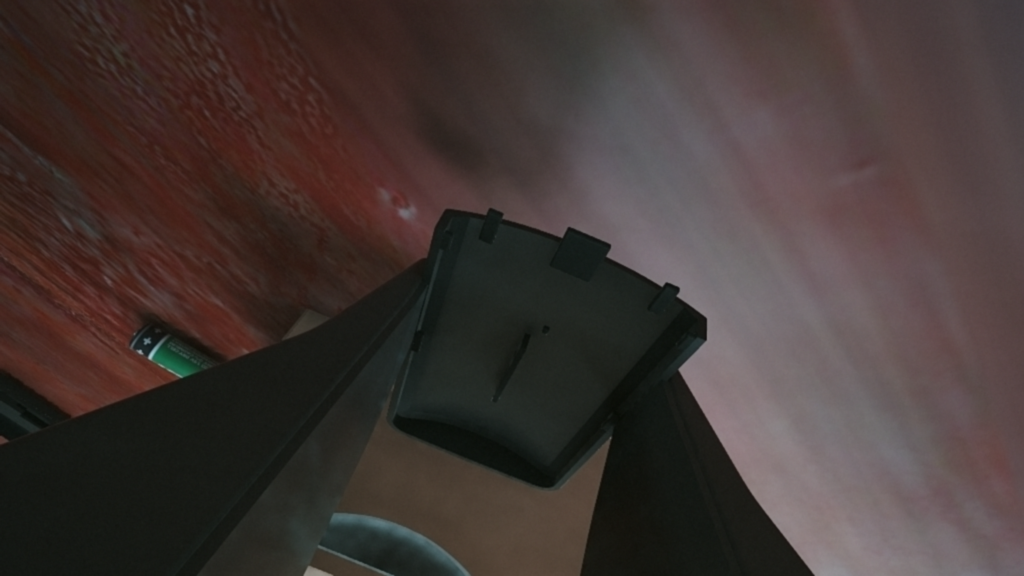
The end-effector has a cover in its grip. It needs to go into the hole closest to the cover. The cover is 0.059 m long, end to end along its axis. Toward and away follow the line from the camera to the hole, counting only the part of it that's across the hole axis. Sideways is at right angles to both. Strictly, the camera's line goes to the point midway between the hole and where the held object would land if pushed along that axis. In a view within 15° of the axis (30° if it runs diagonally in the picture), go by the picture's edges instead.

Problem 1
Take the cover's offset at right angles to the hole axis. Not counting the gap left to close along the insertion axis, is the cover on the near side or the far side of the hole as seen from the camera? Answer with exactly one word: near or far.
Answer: far

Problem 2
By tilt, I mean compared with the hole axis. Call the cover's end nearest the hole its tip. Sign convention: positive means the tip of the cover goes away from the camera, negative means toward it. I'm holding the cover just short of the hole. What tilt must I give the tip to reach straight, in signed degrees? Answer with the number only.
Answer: -7

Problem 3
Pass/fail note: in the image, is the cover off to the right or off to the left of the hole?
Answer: Off to the right

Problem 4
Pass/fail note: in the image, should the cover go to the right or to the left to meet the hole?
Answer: To the left

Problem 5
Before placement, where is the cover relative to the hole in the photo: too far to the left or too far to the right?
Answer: It's too far to the right.
